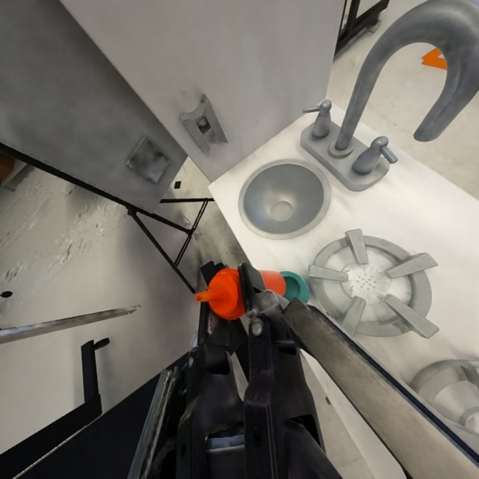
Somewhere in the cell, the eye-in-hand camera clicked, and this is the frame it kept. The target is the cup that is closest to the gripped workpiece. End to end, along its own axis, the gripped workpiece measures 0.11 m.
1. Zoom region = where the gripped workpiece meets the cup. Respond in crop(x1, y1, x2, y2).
crop(140, 200, 320, 380)
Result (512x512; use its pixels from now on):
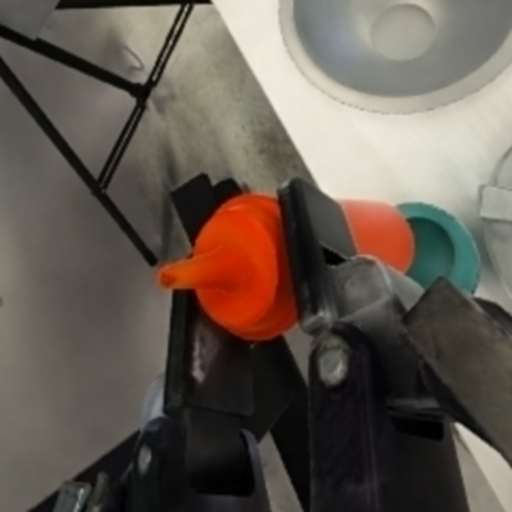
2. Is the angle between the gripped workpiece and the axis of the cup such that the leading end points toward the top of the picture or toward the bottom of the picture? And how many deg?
up, 2°
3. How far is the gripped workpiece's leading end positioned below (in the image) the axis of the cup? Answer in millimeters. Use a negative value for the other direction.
-7.5
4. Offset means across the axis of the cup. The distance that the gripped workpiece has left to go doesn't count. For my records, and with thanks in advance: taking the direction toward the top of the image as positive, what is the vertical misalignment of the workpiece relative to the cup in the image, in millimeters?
+7.5 mm
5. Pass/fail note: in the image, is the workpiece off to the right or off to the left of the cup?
Off to the left
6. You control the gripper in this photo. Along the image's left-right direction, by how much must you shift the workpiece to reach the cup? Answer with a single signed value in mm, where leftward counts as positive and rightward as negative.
-17.0 mm
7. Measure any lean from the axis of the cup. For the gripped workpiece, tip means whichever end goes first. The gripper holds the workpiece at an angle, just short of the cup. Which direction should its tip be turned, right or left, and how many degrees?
Left, 15 degrees
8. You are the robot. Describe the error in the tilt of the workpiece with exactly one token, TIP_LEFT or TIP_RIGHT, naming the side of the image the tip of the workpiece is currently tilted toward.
TIP_RIGHT
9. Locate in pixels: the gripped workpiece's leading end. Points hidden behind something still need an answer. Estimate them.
(373, 241)
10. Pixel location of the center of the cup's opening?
(418, 260)
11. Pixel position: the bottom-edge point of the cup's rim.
(422, 319)
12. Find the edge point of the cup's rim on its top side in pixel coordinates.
(413, 204)
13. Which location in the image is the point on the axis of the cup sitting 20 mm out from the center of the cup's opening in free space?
(417, 264)
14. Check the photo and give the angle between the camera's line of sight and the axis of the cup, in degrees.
5°
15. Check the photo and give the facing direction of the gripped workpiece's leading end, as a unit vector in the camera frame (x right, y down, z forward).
[0.55, 0.18, 0.81]
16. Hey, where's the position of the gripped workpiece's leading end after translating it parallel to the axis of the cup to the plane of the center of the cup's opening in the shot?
(375, 240)
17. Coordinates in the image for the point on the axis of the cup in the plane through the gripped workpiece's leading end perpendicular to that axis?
(417, 261)
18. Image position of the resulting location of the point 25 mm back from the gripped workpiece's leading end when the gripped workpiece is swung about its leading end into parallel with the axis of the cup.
(366, 244)
